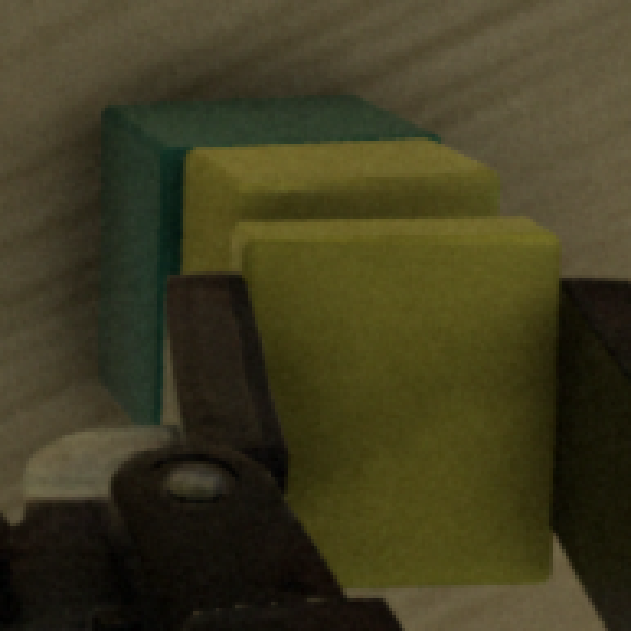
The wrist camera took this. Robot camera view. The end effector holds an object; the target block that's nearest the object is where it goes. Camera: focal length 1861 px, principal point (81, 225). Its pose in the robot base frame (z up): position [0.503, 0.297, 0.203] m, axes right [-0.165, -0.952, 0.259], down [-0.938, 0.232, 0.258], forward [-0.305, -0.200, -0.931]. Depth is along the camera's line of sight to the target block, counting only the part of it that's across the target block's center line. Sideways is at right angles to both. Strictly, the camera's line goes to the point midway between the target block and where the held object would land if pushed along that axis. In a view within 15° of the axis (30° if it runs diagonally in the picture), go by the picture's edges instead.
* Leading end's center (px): (378, 386)
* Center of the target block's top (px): (365, 337)
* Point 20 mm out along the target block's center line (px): (455, 408)
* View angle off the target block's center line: 30 degrees
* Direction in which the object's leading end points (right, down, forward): [-0.03, -0.16, 0.99]
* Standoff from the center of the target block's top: 9.0 mm
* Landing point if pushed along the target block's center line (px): (341, 355)
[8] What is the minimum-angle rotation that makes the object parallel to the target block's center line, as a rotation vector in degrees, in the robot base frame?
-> [12, -8, 0]
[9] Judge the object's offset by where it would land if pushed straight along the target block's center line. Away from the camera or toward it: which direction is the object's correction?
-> Away from the camera.
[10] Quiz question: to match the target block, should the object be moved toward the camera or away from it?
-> Away from it
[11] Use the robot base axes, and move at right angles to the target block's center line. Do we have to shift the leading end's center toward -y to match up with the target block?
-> Yes
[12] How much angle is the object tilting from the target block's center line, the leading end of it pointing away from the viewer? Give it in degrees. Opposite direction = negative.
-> 14
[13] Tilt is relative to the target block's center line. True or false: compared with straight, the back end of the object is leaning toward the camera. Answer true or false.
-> true
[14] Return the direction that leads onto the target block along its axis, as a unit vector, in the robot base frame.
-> [0.00, 0.00, -1.00]
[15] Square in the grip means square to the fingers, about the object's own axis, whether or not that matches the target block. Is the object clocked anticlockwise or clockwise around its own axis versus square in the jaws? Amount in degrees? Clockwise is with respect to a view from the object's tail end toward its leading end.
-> Anticlockwise, 1 degree
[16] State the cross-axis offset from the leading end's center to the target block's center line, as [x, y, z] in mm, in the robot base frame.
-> [1.2, -2.7, 0.0]
